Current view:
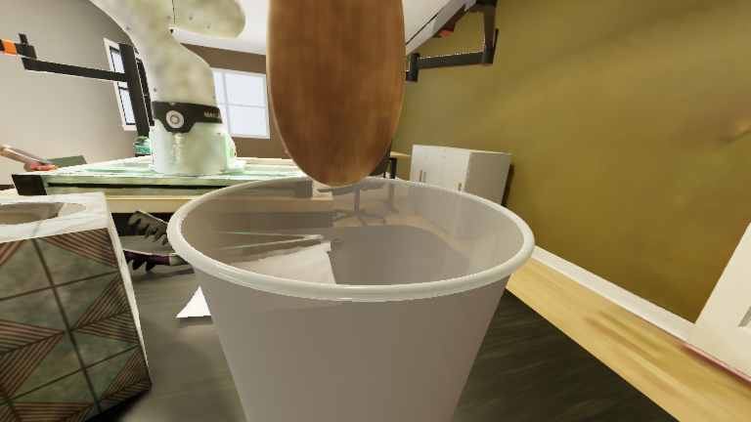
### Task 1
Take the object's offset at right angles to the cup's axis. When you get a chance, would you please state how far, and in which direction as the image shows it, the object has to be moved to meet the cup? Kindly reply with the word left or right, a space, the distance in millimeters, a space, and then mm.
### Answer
right 8.4 mm

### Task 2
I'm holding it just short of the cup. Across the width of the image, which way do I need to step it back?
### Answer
To the right.

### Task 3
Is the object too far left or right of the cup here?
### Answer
left

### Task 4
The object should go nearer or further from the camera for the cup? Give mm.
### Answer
Nearer, 13.8 mm.

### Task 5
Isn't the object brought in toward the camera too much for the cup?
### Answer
No

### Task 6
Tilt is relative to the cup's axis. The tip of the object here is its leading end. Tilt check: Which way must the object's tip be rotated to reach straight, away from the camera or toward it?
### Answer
The tip must be rotated 3° away from the camera.

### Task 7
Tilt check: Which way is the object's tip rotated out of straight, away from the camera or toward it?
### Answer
The tip is rotated 3° toward the camera.
